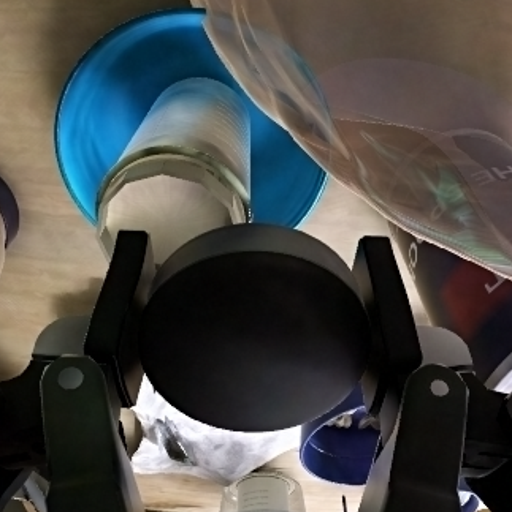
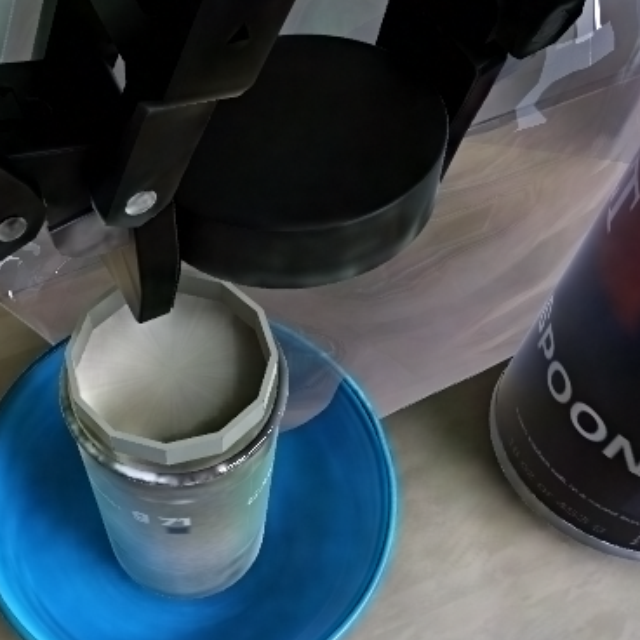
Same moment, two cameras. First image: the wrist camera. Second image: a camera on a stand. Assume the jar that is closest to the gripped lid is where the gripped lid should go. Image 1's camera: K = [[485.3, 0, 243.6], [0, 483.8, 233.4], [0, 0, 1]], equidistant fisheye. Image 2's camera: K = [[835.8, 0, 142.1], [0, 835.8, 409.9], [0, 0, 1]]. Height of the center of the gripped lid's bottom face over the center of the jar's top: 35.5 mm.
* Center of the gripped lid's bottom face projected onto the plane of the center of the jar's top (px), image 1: (254, 238)

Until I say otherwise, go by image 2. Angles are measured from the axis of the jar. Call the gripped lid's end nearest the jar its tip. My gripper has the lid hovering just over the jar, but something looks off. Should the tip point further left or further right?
Further left.

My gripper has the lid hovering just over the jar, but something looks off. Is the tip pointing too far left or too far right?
Too far right.
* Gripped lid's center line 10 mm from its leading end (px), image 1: (254, 349)
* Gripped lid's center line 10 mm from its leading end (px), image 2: (287, 134)
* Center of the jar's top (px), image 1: (167, 238)
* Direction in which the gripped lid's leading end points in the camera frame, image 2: [0.13, 0.56, 0.82]
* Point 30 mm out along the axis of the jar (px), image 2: (161, 262)
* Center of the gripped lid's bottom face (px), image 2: (287, 182)

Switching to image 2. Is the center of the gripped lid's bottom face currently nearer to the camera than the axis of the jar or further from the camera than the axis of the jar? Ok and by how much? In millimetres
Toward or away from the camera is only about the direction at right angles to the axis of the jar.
12.9 mm further

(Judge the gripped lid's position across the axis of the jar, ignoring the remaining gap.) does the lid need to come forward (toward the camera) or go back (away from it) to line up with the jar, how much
forward, 12.9 mm
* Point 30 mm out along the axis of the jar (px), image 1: (149, 304)

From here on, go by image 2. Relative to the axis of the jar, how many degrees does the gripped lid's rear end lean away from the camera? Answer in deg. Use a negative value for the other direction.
6

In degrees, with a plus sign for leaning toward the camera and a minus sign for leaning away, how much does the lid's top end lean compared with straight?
-6°
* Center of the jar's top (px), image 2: (169, 353)

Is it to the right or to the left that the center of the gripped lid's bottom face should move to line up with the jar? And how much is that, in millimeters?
21.7 mm left
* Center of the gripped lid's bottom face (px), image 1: (254, 321)
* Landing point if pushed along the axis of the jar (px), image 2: (275, 301)
